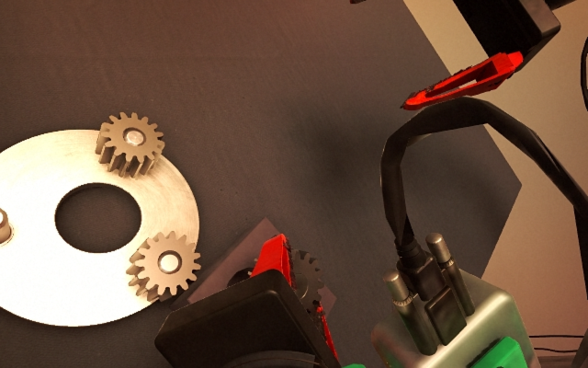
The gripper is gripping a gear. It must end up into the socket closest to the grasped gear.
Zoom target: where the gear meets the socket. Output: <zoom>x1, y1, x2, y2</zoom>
<zoom>140, 178, 330, 368</zoom>
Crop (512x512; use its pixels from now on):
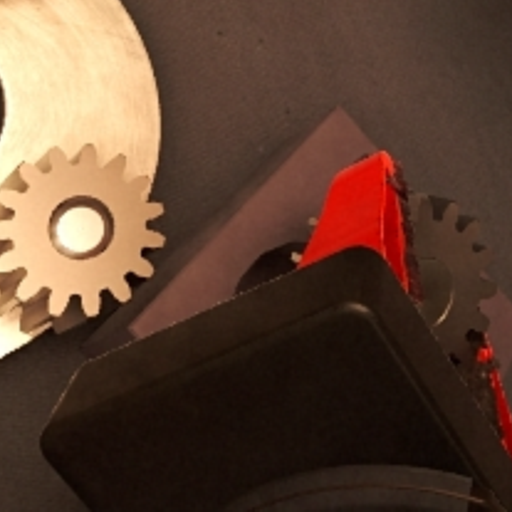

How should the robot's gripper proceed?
Tilt the gear's rear end 21° toward the top of the picture and 7° to the far side, pivoting on its leading end. Move the gear 9 mm toward the bottom of the picture and 2 mm to the near side. Then slide it straight in.

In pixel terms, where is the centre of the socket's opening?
[308, 329]

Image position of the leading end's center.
[365, 271]

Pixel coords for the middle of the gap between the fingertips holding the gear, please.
[410, 250]

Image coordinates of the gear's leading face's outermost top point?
[355, 185]

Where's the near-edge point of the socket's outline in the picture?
[229, 357]

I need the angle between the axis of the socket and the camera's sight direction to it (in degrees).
31

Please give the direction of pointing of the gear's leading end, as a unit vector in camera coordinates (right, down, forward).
[-0.58, 0.05, 0.82]

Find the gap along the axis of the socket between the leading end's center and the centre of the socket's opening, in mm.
29

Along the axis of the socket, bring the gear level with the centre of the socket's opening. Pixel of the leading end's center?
[305, 293]

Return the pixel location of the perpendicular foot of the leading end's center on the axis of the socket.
[368, 311]

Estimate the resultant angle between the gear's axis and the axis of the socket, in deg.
22
